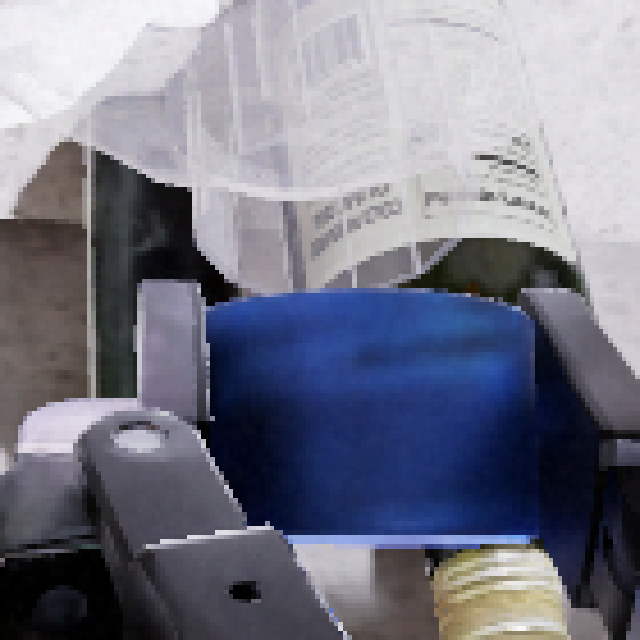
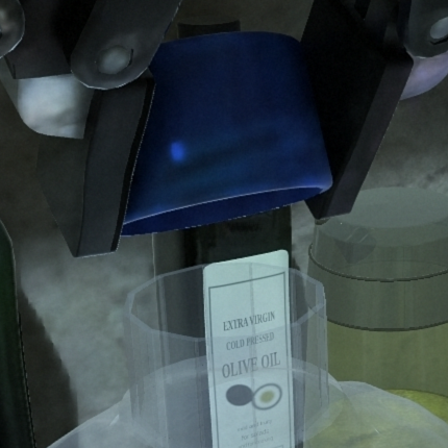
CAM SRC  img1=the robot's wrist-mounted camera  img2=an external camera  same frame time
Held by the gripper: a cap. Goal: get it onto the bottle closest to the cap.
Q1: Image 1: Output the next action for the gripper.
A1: Swing the cap's back end 7.8 degrees right and 24.0 degrees closer to the camera, pivoting on its leading end. Then slide it straight on.
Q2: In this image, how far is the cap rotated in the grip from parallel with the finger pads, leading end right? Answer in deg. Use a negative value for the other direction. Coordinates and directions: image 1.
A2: -0.2
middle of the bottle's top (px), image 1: (335, 217)
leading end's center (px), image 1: (354, 322)
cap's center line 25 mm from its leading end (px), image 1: (357, 530)
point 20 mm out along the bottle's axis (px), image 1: (355, 346)
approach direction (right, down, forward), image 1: [-0.06, -0.83, 0.56]
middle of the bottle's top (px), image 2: (225, 298)
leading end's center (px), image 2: (215, 212)
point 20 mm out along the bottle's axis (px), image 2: (218, 190)
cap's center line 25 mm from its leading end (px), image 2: (186, 72)
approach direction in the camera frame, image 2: [0.03, 0.94, 0.33]
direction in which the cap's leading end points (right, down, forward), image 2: [0.21, 0.98, -0.06]
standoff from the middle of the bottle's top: 16.1 mm
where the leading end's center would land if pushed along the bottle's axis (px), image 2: (221, 298)
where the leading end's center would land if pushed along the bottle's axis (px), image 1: (338, 219)
